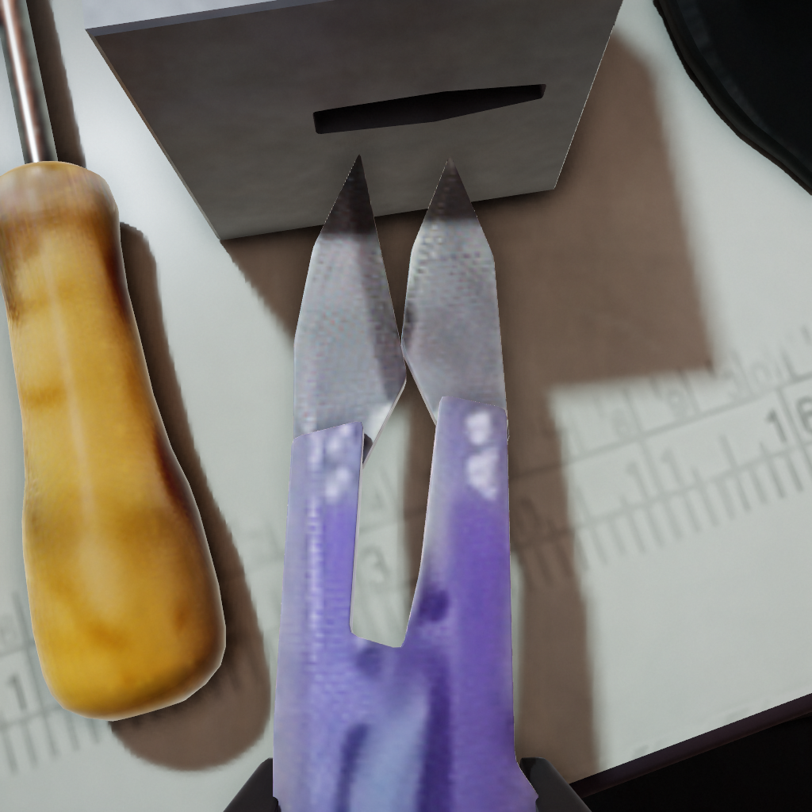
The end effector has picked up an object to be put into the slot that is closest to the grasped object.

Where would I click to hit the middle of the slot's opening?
(429, 108)
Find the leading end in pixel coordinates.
(404, 156)
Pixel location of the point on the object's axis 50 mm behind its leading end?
(396, 524)
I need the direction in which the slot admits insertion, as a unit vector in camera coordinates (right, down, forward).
[-0.15, -0.97, 0.17]
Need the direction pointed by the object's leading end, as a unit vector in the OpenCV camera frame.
[0.02, -0.95, 0.32]
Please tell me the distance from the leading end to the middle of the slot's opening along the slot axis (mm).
4 mm
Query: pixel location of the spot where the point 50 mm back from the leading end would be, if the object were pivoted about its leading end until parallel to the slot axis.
(465, 526)
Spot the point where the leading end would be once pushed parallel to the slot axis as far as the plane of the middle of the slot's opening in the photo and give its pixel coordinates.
(400, 131)
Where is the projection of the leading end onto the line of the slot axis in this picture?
(434, 133)
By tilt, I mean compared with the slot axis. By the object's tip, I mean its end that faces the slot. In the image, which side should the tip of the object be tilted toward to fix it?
Left
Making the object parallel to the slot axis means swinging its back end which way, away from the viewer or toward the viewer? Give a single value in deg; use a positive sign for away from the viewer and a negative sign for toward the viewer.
+9.7
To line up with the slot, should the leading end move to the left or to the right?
right
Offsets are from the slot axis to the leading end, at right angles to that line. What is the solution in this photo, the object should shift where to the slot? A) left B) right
B
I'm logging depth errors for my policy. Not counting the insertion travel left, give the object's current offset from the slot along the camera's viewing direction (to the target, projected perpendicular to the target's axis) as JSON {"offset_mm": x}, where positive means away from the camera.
{"offset_mm": 5}
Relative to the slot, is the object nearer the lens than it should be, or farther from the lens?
Farther
